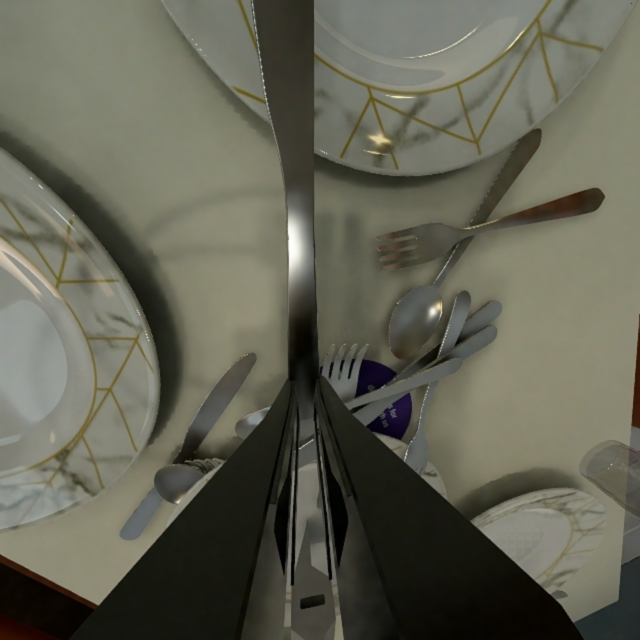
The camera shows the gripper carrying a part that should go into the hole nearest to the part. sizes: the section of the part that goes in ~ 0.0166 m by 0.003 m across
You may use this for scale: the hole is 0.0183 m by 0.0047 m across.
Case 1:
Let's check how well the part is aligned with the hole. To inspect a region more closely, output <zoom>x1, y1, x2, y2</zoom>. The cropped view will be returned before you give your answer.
<zoom>230, 270, 600, 640</zoom>
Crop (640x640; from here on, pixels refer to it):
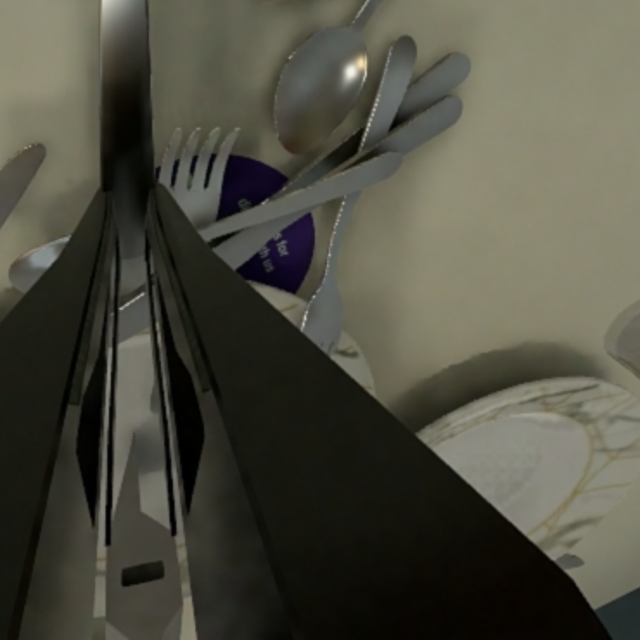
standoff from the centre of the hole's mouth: 156 mm
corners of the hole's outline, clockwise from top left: (120, 568), (163, 559), (165, 578), (121, 588)
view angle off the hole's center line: 18.4°
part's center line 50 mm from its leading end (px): (125, 108)
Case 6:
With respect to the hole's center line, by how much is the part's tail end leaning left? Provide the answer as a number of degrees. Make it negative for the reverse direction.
1.6
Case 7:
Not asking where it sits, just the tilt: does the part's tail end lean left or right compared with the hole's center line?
left
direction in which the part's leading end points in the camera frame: [0.00, 0.94, 0.35]
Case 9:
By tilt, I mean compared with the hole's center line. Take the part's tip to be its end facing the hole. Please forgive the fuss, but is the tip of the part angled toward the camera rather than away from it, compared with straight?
No
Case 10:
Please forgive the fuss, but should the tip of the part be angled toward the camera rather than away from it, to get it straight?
Yes
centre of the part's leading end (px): (130, 255)
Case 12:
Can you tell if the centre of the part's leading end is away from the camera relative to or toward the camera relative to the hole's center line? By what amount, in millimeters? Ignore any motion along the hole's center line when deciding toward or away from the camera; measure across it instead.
away, 6 mm
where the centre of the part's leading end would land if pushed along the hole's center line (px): (128, 552)
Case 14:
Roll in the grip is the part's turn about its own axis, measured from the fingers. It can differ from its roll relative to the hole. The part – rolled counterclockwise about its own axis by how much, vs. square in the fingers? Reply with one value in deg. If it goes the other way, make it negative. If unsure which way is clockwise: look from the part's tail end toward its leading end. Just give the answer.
2.0
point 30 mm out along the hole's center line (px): (143, 530)
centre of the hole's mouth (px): (142, 573)
